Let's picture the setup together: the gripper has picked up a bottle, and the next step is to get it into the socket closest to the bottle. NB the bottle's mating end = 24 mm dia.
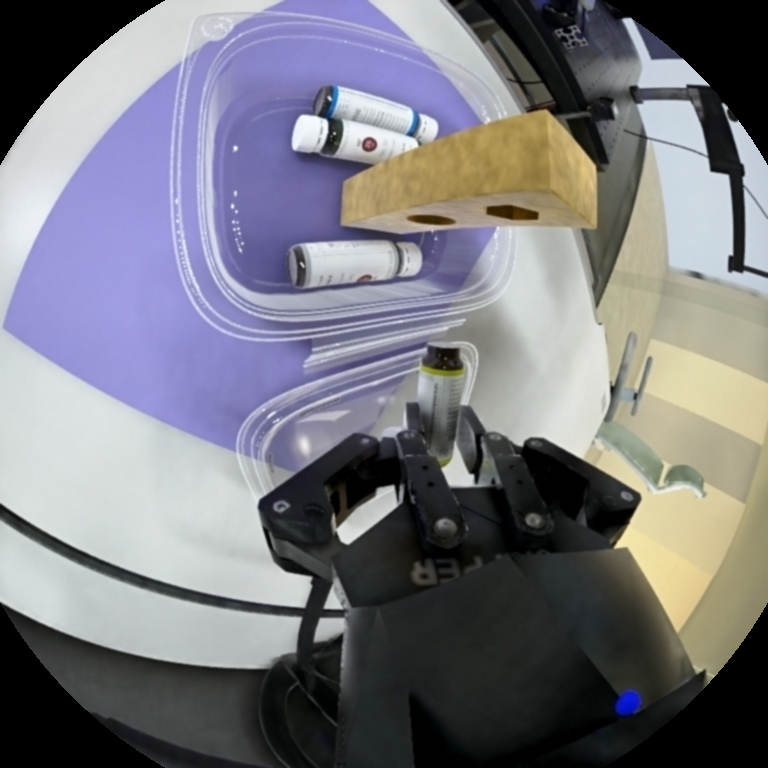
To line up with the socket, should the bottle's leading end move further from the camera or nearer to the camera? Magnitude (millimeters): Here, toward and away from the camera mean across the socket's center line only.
Hard to tell from this view: probably between 11.0 mm nearer and 0.0 mm. I'd look again from closer, or from another side.

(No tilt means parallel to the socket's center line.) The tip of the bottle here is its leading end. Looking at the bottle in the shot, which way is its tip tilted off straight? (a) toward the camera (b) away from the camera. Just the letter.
b

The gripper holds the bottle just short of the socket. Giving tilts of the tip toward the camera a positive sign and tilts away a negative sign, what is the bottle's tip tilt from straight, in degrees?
-2°
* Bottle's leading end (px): (444, 344)
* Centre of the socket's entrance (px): (431, 220)
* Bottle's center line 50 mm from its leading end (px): (435, 430)
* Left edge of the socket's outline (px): (406, 218)
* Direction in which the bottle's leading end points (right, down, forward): [0.04, -0.95, -0.30]
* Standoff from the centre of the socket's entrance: 63.8 mm
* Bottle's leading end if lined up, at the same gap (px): (422, 344)
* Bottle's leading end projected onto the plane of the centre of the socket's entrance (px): (453, 223)
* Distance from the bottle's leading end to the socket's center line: 12.1 mm
